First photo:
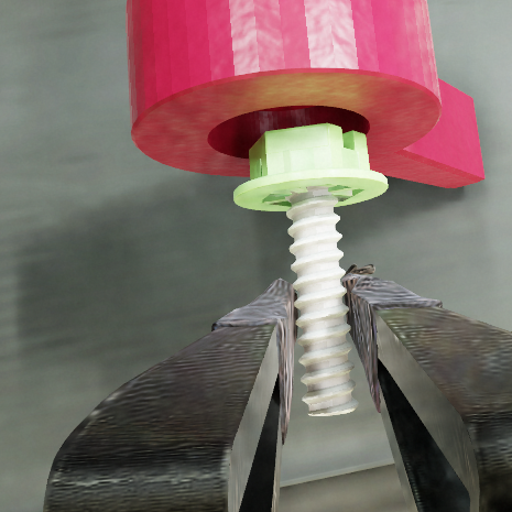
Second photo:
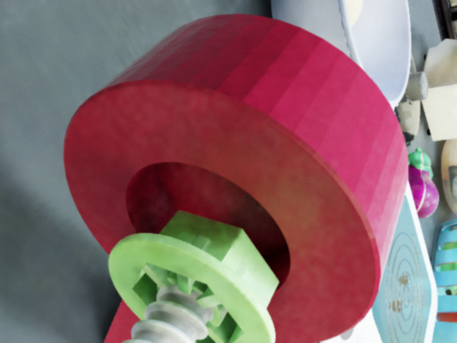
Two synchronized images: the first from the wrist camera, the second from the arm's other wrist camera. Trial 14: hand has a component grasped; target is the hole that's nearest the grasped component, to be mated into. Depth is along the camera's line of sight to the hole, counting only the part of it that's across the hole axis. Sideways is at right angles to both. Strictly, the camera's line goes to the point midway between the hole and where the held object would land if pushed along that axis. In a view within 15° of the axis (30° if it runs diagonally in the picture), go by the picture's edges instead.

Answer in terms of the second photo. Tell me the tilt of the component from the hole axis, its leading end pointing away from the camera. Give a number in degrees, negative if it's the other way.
-1
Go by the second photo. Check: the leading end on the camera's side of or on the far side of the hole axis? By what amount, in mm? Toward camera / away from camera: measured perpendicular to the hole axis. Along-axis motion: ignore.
0 mm
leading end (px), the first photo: x=306, y=141
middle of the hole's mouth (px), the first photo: x=289, y=135
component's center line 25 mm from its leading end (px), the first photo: x=316, y=250
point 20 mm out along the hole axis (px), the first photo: x=297, y=220
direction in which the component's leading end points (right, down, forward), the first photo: [-0.09, -0.98, 0.15]
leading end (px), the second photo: x=217, y=259
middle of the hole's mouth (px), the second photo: x=203, y=236
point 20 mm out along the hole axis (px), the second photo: x=151, y=314
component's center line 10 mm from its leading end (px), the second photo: x=192, y=297
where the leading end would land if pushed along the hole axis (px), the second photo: x=223, y=249
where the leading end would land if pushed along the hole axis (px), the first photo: x=305, y=129
